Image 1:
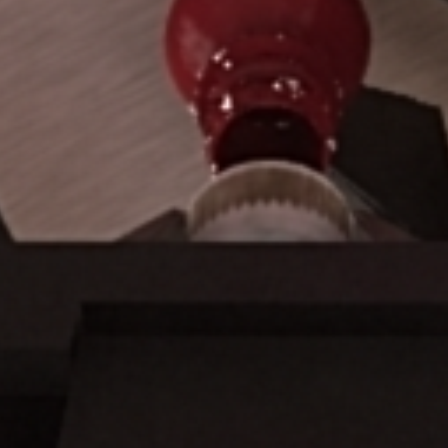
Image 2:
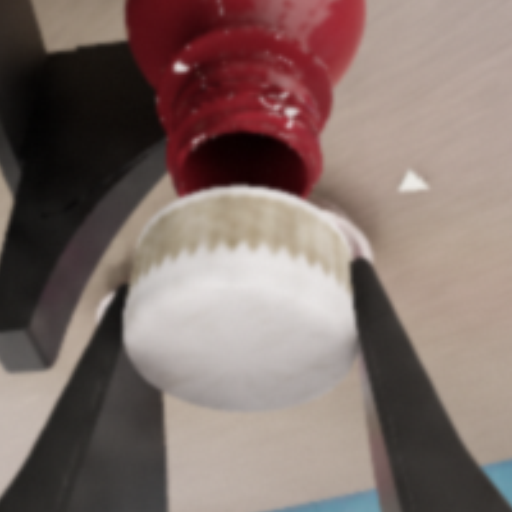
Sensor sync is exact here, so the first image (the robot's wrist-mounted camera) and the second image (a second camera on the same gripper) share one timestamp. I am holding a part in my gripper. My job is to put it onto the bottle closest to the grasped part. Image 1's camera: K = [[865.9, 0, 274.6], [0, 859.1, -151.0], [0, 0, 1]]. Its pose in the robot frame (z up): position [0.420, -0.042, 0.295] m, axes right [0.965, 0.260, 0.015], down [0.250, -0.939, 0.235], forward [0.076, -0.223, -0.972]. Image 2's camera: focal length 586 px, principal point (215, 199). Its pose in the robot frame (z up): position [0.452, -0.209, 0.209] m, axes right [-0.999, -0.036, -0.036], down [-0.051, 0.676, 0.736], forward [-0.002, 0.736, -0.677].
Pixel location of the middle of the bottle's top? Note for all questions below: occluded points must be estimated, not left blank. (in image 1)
(269, 153)

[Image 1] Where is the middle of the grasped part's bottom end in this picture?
(267, 228)

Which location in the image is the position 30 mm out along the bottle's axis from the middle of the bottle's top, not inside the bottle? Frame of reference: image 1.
(271, 255)

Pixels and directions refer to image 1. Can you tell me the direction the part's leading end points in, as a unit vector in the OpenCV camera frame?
[-0.02, -0.32, 0.95]

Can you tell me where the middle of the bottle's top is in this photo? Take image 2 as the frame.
(243, 180)

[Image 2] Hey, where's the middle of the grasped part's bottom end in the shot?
(242, 265)

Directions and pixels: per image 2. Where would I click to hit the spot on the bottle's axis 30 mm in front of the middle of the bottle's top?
(242, 341)

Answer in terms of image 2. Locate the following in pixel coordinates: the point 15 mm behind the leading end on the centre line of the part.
(238, 357)

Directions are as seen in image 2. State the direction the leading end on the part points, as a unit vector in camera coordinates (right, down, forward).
[0.07, -0.67, 0.74]

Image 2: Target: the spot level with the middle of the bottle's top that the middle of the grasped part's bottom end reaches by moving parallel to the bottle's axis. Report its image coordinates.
(243, 168)

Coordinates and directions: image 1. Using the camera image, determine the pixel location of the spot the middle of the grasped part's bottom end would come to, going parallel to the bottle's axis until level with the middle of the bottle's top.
(267, 165)

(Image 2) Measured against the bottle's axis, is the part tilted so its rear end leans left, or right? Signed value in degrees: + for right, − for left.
-2

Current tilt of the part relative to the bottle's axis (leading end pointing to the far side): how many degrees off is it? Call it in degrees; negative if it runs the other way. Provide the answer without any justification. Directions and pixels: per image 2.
5

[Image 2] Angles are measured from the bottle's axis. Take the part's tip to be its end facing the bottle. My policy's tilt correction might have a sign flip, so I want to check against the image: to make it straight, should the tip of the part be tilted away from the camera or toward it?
The tip should be tilted toward the camera.

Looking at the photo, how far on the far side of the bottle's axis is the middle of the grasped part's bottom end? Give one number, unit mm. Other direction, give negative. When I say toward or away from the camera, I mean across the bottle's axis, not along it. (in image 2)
-3

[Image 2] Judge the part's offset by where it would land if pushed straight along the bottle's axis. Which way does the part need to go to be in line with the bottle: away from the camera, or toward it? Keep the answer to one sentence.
It needs to go away from the camera.

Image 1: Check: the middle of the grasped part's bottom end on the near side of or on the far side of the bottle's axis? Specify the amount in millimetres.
far side, 3 mm

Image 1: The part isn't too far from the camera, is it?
Yes, it is.

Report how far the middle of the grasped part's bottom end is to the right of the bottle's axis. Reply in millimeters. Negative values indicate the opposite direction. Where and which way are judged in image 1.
-1

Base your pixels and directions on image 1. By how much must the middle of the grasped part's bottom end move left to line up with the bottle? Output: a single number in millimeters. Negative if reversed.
-1
